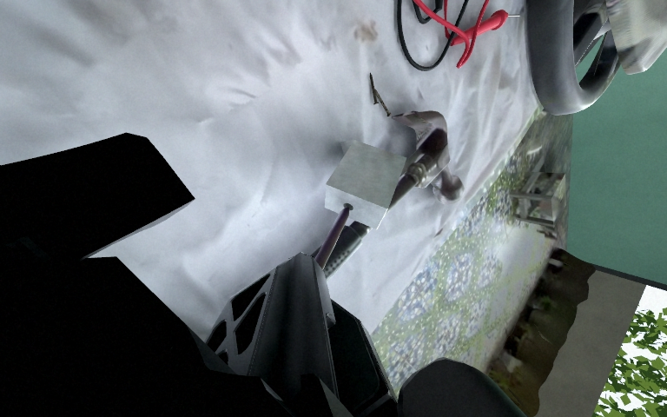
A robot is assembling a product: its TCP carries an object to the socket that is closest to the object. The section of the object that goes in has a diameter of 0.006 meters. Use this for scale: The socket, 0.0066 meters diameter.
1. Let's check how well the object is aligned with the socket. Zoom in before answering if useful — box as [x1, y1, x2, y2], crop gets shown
[300, 170, 400, 270]
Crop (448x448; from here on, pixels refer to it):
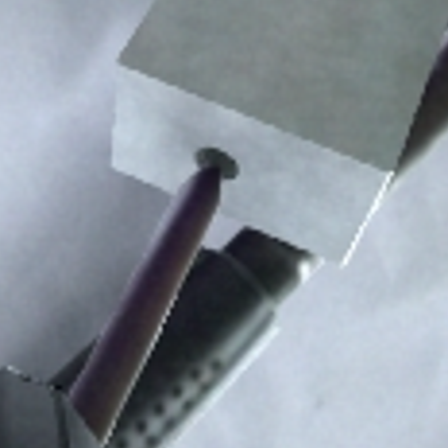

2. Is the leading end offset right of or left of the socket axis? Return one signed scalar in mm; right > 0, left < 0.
-0.1

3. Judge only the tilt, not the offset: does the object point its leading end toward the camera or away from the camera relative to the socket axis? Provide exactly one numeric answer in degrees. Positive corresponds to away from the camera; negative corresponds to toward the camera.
5

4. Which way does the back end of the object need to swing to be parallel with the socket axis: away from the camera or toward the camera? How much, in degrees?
away, 5 degrees

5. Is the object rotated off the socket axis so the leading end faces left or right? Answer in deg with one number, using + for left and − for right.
0

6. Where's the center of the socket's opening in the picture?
(216, 163)

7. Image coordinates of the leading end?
(212, 170)

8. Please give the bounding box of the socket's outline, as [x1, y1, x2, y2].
[194, 147, 238, 180]

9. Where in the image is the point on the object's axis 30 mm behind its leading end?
(123, 346)

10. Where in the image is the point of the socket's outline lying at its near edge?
(222, 151)

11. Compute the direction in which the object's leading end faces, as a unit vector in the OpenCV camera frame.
[0.39, -0.68, 0.62]

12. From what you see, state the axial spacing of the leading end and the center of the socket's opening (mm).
1.1 mm

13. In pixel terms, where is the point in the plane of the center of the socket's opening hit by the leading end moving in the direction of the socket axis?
(215, 164)
